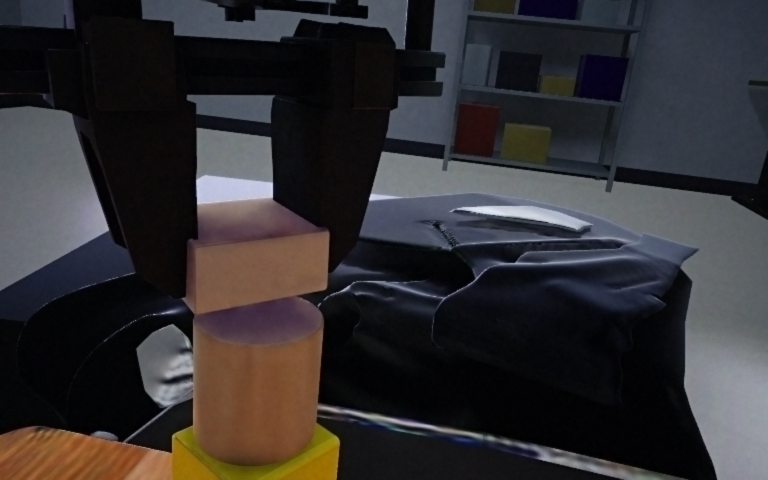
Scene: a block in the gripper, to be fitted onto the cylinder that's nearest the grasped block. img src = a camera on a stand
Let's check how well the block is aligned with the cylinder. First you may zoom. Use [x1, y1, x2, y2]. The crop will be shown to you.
[90, 120, 400, 430]
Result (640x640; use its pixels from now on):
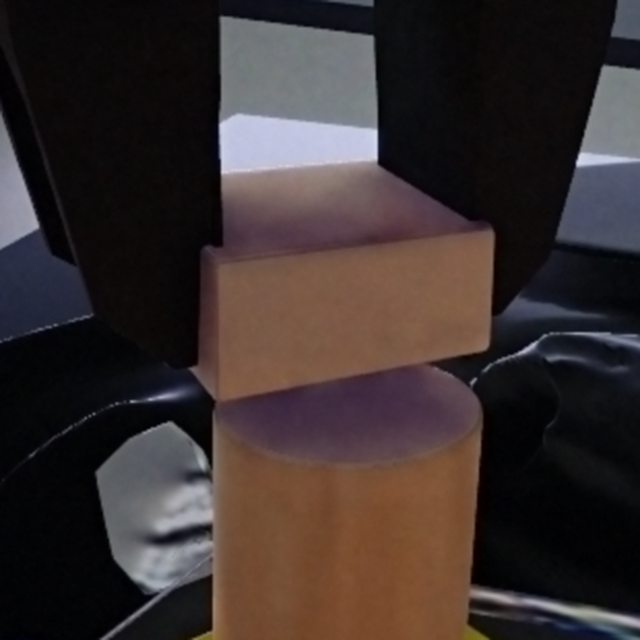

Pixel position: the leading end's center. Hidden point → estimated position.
(308, 327)

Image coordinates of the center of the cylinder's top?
(351, 402)

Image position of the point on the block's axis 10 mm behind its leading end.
(308, 241)

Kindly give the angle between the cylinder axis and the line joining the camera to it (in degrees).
65

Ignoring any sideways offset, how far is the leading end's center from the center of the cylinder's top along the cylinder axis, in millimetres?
7 mm

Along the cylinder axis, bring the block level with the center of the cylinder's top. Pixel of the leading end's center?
(306, 387)

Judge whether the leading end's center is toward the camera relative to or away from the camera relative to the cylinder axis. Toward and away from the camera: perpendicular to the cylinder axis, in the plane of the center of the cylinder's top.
away

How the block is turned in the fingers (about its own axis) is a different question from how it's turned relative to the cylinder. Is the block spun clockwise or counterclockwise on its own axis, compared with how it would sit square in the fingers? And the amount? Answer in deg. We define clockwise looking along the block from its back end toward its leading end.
1° counterclockwise

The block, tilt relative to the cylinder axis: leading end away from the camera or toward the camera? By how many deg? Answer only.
1° away

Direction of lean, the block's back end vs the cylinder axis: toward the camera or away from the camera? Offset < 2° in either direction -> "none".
none

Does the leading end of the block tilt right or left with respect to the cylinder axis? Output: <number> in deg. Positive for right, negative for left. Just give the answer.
1

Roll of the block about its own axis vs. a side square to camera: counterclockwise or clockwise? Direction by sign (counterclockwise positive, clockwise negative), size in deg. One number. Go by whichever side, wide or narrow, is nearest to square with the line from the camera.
22
